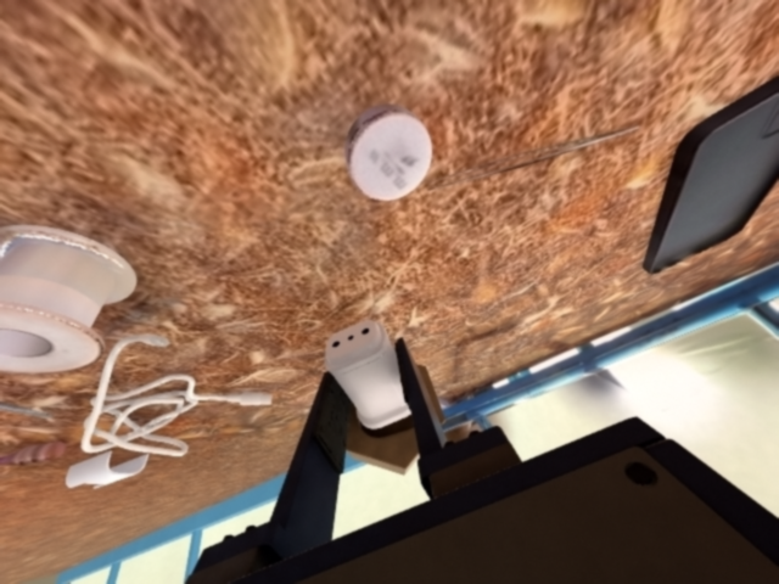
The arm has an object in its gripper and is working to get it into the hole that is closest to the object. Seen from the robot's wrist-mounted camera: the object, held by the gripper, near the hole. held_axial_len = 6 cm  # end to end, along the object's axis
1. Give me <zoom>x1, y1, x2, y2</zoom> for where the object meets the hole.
<zoom>300, 300, 470, 470</zoom>
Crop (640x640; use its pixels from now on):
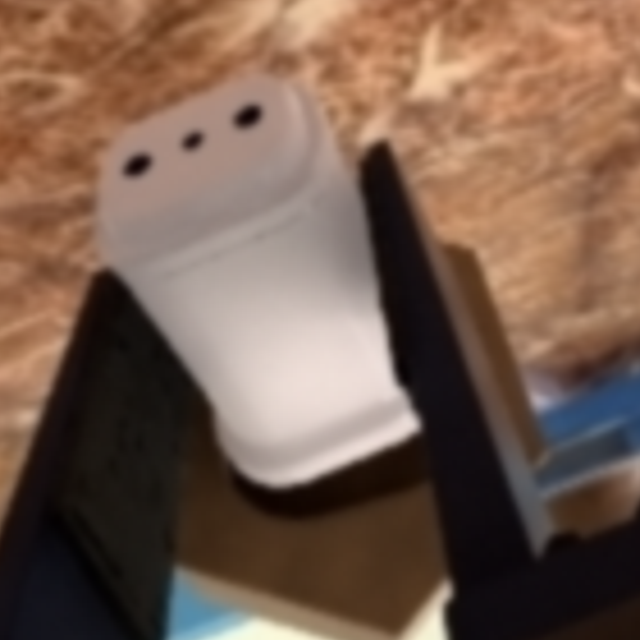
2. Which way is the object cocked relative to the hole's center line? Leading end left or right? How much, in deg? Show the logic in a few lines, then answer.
Leading end at [337, 375]
50 mm back along its center line: [219, 184]
If it were straight, that would be at [330, 258]
The difference has a component of 110.4 px left
At about 6.83 px/mm, that's 110.4 / 6.83 = 16.2 mm
Its tail end leans asin(16.2 / 50) = 19° that way, so its leading end points right
Final answer: 19° right
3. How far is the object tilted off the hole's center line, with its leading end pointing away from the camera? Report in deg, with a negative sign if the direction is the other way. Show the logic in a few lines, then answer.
Leading end at [337, 375]
50 mm back along its center line: [219, 184]
If it were straight, that would be at [330, 258]
The difference has a component of 97.5 px away from the camera
At about 6.37 px/mm, that's 97.5 / 6.37 = 15.3 mm
Its tail end leans asin(15.3 / 50) = 18° that way, so its leading end points towards the camera
Final answer: -18
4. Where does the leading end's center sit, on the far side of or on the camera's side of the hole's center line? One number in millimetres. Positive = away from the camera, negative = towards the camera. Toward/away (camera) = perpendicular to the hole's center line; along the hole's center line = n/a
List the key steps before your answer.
Leading end at [337, 375], hole at [337, 391]
Gap along the axis ≈ 9.8 mm
Pushed straight in, it lands at [338, 392]
Its miss has a component of 1.2 px towards the camera
Scale that way ≈ 5.62 px/mm
Offset = 1.2 / 5.62 = 0.2 mm
Final answer: -0.2
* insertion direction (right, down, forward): [0.02, 0.64, 0.77]
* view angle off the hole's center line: 17°
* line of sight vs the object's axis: 40°
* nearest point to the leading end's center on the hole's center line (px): [336, 374]
